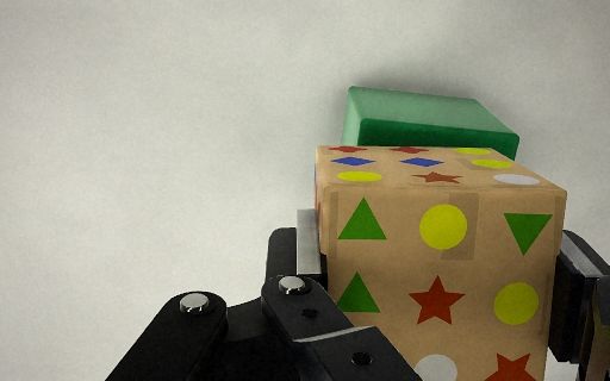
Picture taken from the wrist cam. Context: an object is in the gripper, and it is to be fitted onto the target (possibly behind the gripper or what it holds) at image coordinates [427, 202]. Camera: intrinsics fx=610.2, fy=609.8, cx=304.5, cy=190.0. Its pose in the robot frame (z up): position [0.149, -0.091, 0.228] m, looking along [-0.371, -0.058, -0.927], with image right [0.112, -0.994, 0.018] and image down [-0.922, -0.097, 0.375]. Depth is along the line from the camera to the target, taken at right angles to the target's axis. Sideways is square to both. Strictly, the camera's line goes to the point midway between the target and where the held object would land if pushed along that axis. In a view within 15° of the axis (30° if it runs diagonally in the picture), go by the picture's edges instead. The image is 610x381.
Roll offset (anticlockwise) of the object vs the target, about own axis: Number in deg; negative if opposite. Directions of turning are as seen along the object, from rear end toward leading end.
4.8

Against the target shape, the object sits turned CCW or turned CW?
CCW

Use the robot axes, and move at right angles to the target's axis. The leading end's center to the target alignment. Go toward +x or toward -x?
+x

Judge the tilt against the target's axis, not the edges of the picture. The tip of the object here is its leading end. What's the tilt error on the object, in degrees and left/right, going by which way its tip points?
3.4° left

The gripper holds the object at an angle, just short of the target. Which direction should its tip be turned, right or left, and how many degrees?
Right, 3.4 degrees

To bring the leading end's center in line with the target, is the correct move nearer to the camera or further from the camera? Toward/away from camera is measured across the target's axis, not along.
Nearer

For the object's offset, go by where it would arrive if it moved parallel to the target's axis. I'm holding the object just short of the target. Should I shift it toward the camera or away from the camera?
I should shift it toward the camera.

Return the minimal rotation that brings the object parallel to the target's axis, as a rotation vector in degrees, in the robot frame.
[1, -8, 0]

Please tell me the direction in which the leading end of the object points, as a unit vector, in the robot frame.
[-0.14, -0.02, -0.99]

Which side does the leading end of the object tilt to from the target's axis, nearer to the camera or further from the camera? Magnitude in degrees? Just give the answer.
Further, 7.4 deg

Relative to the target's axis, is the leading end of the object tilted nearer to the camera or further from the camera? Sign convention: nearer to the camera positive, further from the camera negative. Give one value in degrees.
-7.4

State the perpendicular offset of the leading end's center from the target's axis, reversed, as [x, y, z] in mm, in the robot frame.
[7.5, -9.2, 0.0]

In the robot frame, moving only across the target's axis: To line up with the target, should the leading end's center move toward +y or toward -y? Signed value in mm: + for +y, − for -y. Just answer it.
-9
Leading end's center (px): [398, 230]
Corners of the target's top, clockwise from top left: [361, 119], [522, 136], [486, 277], [339, 264]
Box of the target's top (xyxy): [339, 119, 522, 277]
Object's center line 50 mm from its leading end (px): [434, 295]
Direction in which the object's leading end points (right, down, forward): [-0.02, -0.24, 0.97]
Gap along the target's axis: 7 mm
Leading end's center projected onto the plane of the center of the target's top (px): [395, 221]
